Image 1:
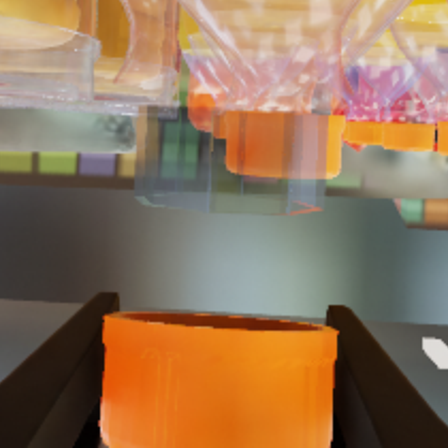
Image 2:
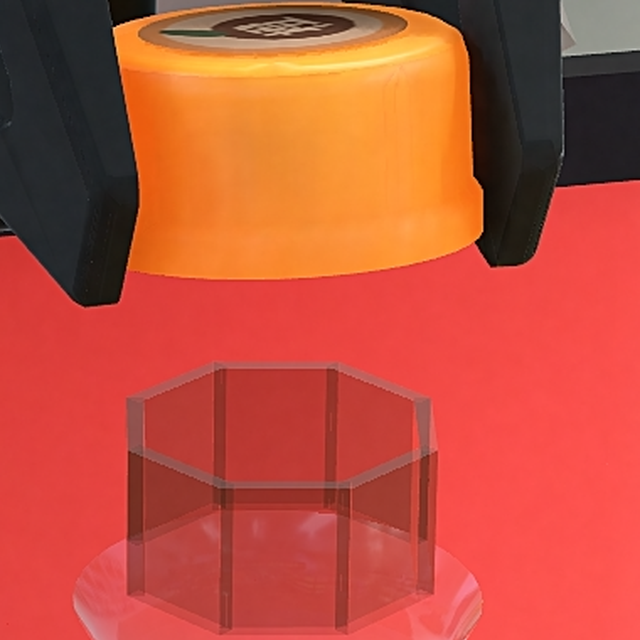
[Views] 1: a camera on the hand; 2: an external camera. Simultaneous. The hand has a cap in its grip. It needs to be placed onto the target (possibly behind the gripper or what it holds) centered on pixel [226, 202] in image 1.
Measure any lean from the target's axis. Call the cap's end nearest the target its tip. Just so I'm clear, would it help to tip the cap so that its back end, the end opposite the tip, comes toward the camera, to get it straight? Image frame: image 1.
No
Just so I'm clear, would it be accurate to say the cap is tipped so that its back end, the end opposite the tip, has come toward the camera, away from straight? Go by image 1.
Yes
